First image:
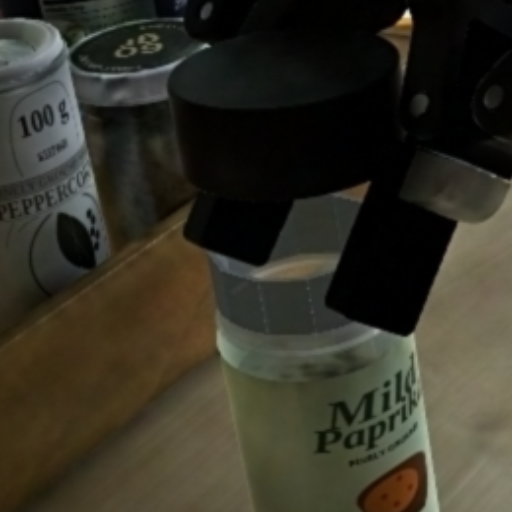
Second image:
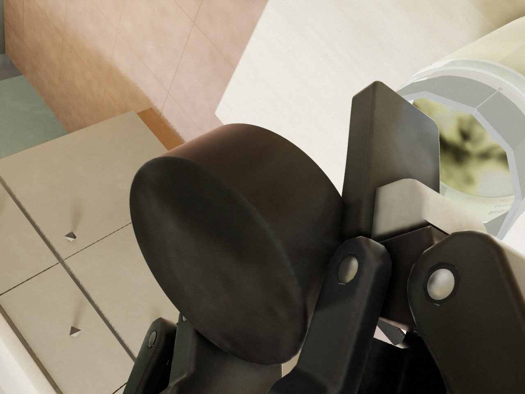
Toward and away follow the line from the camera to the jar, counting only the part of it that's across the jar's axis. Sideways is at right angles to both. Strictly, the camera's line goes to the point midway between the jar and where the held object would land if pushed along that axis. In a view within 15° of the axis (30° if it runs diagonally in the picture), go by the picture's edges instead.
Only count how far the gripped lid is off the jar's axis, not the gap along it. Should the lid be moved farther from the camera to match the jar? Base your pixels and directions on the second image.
No

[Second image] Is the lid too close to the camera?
No.

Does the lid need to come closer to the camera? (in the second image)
Yes.

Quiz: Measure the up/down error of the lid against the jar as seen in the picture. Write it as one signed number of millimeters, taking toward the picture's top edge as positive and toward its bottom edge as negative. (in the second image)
+14 mm

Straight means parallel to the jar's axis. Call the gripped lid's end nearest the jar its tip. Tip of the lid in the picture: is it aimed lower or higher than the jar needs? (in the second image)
higher
